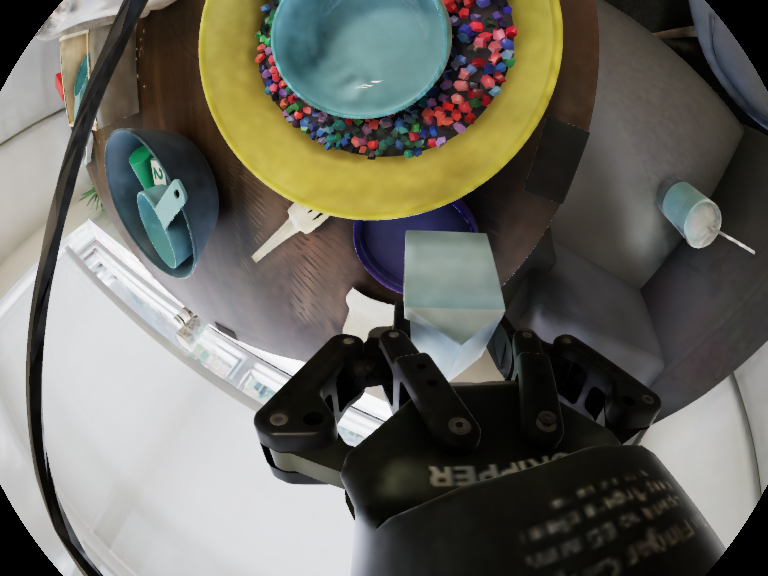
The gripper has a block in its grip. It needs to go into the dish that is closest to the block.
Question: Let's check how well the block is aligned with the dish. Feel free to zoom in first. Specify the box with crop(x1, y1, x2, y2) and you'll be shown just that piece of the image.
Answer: crop(300, 100, 660, 460)
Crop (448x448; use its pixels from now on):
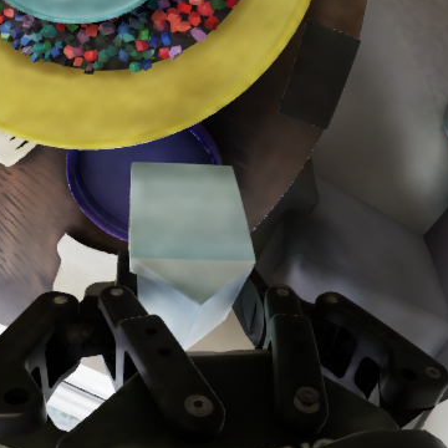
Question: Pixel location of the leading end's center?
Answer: (176, 199)
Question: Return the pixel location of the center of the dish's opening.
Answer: (139, 184)
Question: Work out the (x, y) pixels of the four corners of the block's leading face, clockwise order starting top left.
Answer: (130, 159), (232, 165), (212, 232), (128, 229)
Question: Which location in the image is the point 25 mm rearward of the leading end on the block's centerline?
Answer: (179, 238)
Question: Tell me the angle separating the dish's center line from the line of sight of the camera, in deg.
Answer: 36
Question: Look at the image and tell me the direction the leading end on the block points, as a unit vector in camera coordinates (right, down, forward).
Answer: [0.07, -0.78, 0.62]
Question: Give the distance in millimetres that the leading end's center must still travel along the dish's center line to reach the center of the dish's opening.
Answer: 14 mm
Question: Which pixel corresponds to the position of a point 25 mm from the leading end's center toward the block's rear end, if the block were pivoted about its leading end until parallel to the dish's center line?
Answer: (165, 230)
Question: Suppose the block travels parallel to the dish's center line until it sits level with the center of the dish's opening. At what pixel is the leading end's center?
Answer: (181, 185)
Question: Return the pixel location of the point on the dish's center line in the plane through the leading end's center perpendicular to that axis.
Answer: (132, 198)
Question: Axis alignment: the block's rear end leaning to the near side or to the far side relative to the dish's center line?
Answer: far side
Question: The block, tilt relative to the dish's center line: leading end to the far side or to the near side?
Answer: near side
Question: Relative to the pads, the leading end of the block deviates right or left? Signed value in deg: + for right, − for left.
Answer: 2
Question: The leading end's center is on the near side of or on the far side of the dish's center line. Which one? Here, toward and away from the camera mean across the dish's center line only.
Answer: near side
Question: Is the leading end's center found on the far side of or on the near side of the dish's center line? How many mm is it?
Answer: 11 mm to the near side
